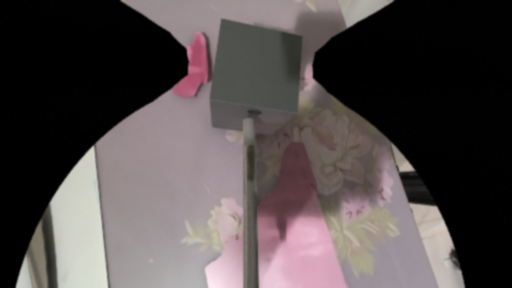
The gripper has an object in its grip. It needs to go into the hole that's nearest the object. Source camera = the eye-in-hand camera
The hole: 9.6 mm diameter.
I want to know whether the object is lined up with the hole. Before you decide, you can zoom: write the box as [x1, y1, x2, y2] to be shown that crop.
[180, 60, 280, 160]
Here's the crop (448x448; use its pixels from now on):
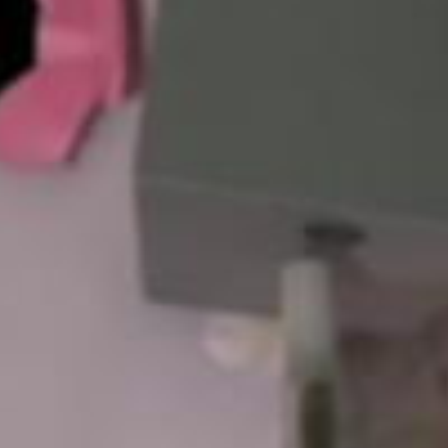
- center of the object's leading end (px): [309, 270]
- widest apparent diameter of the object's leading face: 52 px
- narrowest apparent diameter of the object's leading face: 25 px
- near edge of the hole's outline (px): [336, 223]
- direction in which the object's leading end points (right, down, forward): [-0.02, -0.93, 0.38]

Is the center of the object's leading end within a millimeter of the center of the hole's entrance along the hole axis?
no
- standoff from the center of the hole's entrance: 6 mm
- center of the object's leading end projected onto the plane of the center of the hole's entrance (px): [313, 236]

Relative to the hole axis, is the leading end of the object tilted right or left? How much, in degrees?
6° left

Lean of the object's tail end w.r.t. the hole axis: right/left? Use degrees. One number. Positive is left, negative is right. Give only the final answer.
-6

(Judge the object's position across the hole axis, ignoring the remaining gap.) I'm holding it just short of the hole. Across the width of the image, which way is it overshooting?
To the left.

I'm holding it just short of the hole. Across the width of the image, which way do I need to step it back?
To the right.

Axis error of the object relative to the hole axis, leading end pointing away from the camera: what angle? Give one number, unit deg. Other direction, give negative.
12
